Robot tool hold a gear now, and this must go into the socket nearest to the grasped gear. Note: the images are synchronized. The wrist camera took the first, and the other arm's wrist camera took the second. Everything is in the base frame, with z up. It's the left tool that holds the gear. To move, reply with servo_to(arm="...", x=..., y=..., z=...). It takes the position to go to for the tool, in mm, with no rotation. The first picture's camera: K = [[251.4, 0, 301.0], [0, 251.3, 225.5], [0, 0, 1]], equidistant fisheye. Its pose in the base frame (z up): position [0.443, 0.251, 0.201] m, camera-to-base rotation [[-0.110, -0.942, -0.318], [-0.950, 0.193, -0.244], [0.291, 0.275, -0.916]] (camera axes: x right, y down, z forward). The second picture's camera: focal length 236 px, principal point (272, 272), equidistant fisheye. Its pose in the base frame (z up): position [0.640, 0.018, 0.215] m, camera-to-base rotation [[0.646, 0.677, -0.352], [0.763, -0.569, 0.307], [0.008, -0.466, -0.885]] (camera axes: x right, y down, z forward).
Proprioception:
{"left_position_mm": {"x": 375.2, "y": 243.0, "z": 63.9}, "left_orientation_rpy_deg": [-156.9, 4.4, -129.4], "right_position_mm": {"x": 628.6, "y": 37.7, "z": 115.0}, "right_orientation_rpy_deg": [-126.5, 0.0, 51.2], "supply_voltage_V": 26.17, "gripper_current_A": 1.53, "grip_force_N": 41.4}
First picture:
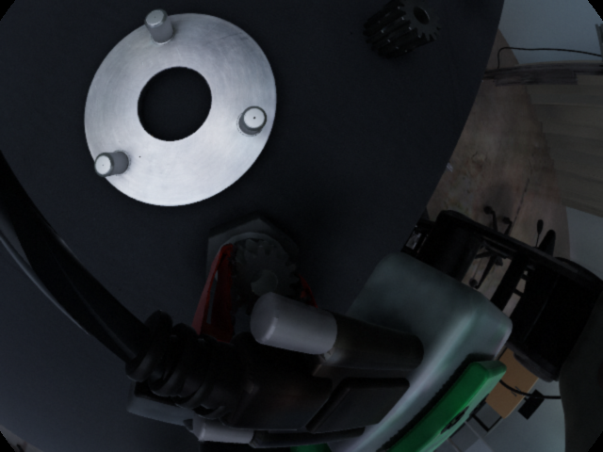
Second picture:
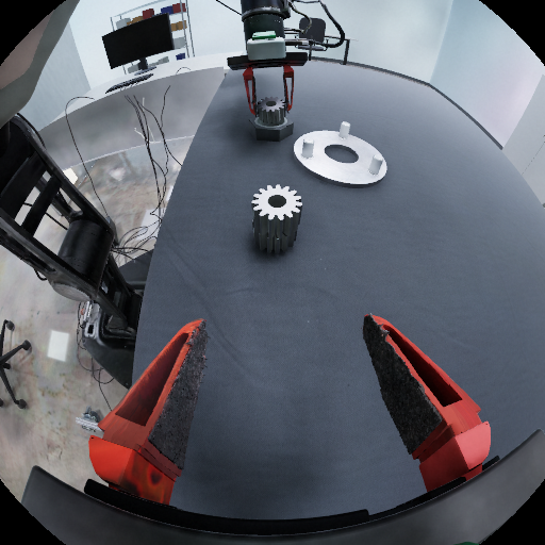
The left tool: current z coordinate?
63.9 mm
